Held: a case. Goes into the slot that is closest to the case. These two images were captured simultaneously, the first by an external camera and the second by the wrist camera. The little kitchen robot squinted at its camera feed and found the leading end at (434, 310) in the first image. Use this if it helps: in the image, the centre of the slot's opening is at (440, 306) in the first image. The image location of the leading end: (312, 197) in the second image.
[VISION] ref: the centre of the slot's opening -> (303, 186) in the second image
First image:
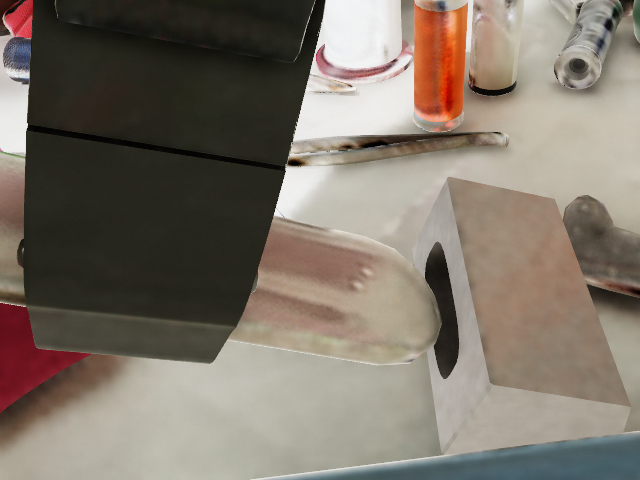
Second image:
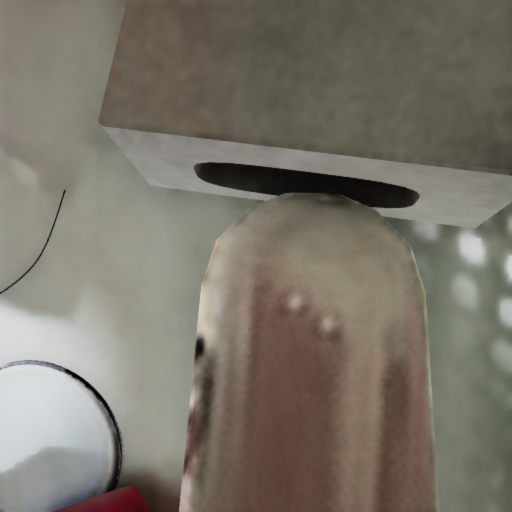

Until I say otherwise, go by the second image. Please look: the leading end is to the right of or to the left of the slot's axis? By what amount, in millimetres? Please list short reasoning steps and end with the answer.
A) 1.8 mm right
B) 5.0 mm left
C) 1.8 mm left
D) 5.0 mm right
Leading end at (312, 197), slot at (303, 186)
Gap along the axis ≈ 1.7 mm
Pushed straight in, it lands at (314, 187)
Its miss has a component of 10.7 px right
Scale that way ≈ 6.06 px/mm
Offset = 10.7 / 6.06 = 1.8 mm
Final answer: A
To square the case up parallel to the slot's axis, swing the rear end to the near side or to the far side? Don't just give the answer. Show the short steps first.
If it were straight, the case would be seen about 71° from end-on
It's seen about 63° from end-on
Its rear end leans 71 - 63 = 8° to the near side, so its leading end points to the far side
Final answer: Far side
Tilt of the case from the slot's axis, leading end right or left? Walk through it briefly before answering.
Leading end at (312, 197)
30 mm back along its center line: (309, 384)
If it were straight, that would be at (285, 382)
The difference has a component of 22.2 px right
At about 6.79 px/mm, that's 22.2 / 6.79 = 3.3 mm
Its rear end leans asin(3.3 / 30) = 6° that way, so its leading end points left
Final answer: Left
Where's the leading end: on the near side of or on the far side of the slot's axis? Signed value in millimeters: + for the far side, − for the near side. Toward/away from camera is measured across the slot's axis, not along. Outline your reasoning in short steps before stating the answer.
The second image: leading end at (312, 197), slot at (303, 186)
The first image: leading end at (434, 310), slot at (440, 306)
Let g be the gap along the axis, d the offset away from the second image's camera, and s the offset to the right in the second image
s ≈ 1.8 mm
In the second image it looks 1.5 mm out along the axis: 0.94 g + 0.34 d = 1.5
In the first image it looks 1.1 mm across the axis (down is positive): 0.69 d + 0.73 s = 1.1
Solving: g = 1.7 mm, d = -0.3 mm
Final answer: -0.3
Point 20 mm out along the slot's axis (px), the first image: (357, 291)
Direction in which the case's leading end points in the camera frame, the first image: [0.91, 0.21, 0.36]
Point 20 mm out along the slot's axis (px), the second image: (285, 305)
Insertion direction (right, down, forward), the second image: [0.16, -0.97, 0.19]
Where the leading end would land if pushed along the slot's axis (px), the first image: (441, 311)
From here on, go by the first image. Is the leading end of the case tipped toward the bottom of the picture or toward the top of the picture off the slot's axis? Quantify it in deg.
Down, 1 degree
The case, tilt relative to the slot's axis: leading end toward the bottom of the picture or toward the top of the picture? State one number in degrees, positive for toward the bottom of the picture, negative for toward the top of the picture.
1
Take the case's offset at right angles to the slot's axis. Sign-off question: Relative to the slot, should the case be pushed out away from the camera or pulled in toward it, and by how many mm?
Out away from the camera, 1.4 mm
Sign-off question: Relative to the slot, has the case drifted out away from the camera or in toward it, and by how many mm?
In toward the camera, 1.4 mm
